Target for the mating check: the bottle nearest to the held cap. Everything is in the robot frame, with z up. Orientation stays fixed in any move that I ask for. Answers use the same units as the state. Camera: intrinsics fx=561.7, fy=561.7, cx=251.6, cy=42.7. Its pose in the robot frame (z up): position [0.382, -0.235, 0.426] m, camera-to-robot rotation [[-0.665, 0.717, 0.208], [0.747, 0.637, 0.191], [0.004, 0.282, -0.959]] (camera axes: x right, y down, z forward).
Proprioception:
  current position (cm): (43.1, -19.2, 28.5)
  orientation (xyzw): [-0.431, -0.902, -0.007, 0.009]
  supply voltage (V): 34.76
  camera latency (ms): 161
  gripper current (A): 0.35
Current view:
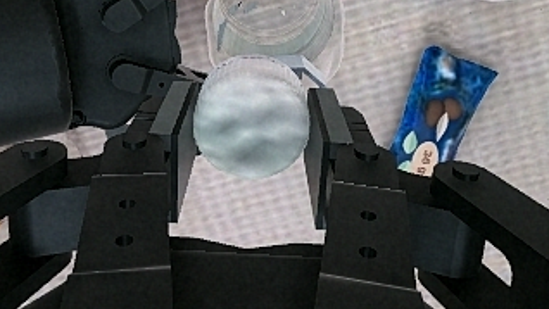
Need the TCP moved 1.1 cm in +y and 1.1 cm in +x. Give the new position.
(44.2, -18.1, 28.5)
